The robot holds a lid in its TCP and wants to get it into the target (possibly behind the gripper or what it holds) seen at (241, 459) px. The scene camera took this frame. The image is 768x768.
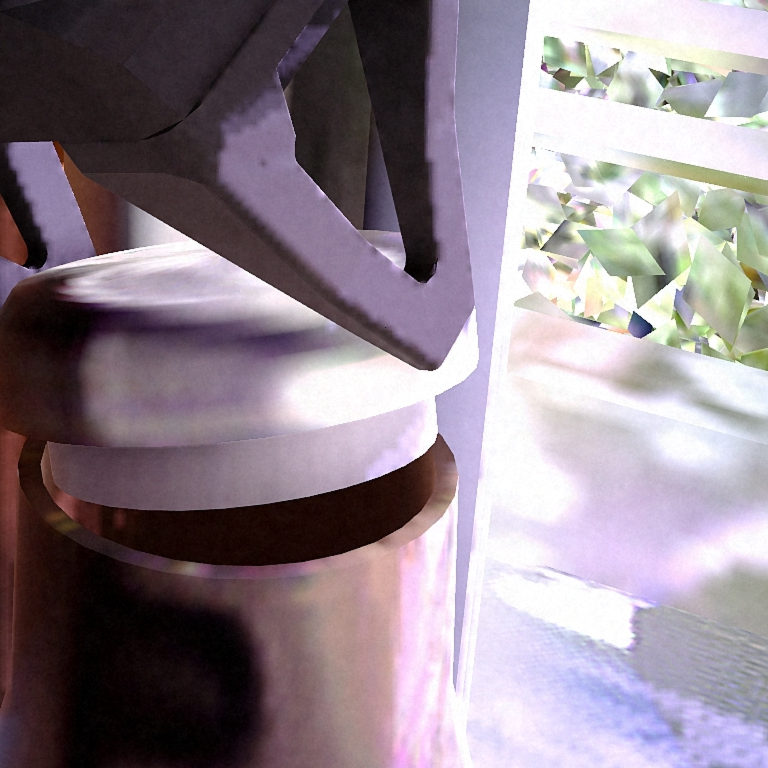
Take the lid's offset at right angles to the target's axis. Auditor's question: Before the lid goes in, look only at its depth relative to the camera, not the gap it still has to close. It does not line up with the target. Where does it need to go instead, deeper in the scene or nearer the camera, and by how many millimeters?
Deeper in the scene, 15.0 mm
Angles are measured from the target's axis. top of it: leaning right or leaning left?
left
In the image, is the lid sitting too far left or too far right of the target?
Right
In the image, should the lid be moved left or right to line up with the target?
Left
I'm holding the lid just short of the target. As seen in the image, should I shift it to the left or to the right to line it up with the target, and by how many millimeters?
To the left, 0.8 mm
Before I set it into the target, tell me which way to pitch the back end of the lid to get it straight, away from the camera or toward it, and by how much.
Toward the camera by 13°
